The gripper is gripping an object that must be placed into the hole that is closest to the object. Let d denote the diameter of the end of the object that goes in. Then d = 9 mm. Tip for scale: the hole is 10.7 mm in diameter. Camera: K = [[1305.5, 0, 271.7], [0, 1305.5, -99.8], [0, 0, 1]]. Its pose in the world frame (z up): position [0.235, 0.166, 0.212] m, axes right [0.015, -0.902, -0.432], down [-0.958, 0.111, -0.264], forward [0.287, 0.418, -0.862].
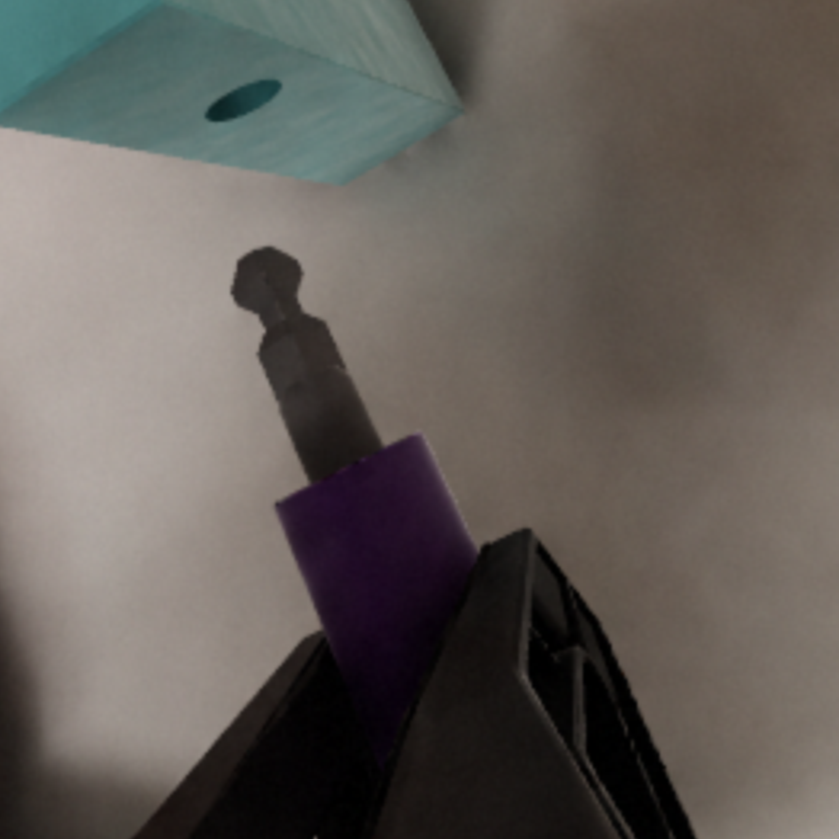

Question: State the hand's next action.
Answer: Tilt the object's tail end 3° to the near side, pivoting on its leading end. Move the object 6.2 mm right and 8.4 mm to the far side. Then push it straight in.
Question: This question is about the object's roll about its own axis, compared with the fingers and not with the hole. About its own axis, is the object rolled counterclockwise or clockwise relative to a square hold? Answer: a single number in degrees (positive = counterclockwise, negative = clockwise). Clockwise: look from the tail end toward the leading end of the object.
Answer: +21
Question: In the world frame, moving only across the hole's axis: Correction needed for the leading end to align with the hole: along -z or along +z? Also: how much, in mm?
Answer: -z, 10.1 mm
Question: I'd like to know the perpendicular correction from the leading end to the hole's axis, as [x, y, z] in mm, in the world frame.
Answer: [1.2, -2.3, -10.1]
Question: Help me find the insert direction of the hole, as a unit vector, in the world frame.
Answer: [0.89, 0.46, 0.00]
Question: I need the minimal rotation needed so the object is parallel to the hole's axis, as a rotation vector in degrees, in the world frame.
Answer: [-2, 3, 1]
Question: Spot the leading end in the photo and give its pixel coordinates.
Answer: (253, 252)
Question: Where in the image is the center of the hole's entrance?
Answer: (243, 101)
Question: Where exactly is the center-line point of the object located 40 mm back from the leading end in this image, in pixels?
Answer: (410, 609)
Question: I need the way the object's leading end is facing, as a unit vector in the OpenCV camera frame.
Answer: [-0.41, -0.82, 0.39]
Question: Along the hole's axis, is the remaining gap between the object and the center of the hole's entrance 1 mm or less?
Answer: No
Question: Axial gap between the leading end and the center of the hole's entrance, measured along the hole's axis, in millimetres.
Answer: 20.2 mm
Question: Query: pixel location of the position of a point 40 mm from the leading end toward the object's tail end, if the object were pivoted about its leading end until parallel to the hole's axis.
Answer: (407, 612)
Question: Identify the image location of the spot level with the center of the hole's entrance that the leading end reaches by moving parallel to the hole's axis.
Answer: (189, 100)
